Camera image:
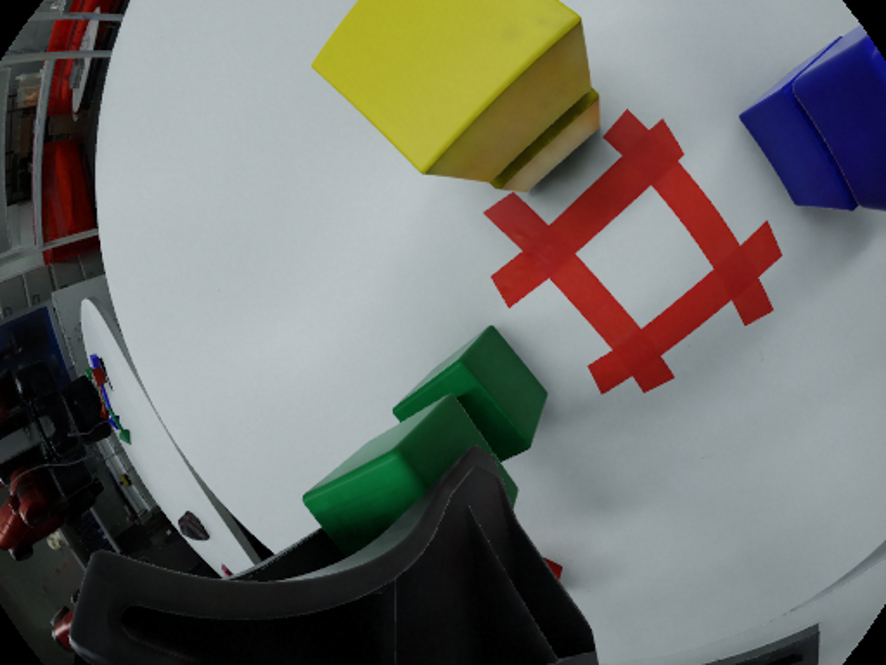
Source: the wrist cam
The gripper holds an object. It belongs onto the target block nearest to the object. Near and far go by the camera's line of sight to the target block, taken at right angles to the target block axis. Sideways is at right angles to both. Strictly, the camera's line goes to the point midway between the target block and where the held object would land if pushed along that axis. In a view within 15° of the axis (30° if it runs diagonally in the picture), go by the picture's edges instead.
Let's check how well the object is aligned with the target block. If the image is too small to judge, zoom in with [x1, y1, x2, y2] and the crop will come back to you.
[290, 310, 570, 590]
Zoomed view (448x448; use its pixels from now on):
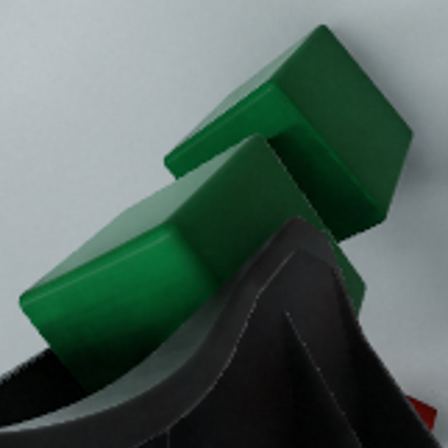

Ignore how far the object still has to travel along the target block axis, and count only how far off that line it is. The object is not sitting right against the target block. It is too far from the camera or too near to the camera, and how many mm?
Too far from the camera, by 5.5 mm.

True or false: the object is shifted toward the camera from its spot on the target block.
False

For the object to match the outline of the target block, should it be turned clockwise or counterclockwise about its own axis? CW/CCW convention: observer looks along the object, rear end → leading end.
Counterclockwise

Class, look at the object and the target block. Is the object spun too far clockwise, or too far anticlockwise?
clockwise

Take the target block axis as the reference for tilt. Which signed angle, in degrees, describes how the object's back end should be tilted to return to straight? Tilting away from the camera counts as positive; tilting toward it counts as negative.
+12°

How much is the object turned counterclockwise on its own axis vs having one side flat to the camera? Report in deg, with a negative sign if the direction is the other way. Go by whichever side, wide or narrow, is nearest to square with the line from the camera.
-24

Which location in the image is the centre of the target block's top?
[265, 193]

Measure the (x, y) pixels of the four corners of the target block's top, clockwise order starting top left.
[158, 163], [268, 83], [386, 223], [262, 278]

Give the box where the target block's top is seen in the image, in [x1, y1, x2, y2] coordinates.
[158, 83, 386, 278]

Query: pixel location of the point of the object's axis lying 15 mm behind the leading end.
[219, 278]

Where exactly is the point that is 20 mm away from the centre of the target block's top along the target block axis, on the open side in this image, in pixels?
[234, 236]

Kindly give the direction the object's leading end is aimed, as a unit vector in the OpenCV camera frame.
[0.34, -0.17, 0.93]

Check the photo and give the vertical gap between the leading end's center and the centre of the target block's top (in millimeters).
17.5

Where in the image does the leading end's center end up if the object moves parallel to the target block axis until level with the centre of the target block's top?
[266, 211]
